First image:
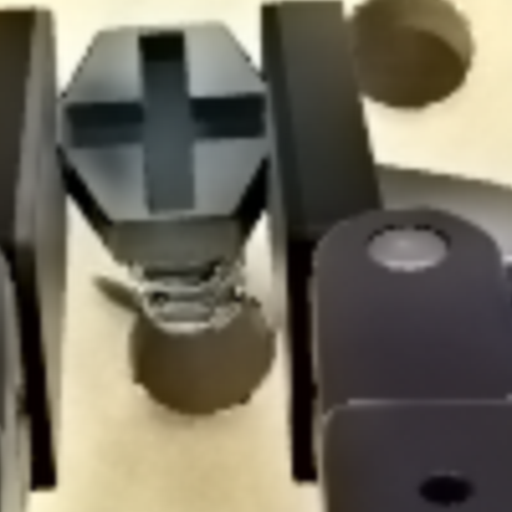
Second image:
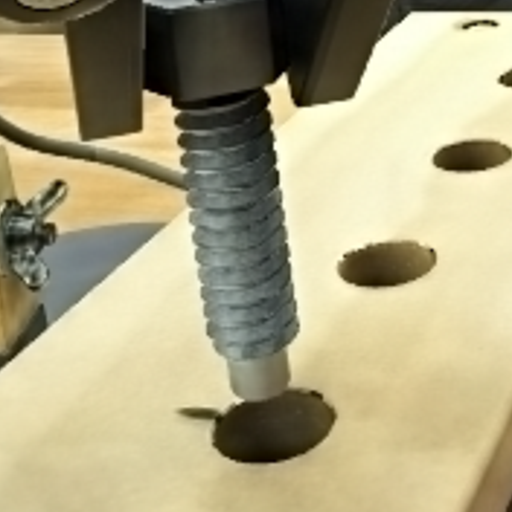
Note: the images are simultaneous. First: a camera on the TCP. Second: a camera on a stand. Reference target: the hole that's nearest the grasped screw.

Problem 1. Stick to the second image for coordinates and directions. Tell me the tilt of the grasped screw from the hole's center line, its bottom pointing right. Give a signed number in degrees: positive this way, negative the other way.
-1

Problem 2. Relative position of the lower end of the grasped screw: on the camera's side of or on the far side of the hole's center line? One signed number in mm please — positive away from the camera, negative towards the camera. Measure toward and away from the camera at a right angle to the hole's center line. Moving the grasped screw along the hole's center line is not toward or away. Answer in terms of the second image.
3

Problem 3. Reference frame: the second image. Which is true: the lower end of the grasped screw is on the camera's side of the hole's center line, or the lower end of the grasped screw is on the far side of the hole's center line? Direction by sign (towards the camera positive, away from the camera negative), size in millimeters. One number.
-3
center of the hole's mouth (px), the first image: (200, 347)
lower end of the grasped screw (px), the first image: (193, 305)
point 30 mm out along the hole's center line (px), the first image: (182, 249)
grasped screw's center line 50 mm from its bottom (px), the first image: (167, 126)
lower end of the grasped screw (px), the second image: (261, 385)
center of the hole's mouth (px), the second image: (273, 424)
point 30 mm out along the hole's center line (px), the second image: (236, 194)
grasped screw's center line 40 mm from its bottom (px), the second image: (217, 77)
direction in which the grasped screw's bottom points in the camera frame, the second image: [0.10, 0.96, 0.27]
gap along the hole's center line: 3 mm
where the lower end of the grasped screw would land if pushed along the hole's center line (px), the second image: (264, 409)
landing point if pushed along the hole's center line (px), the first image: (195, 314)
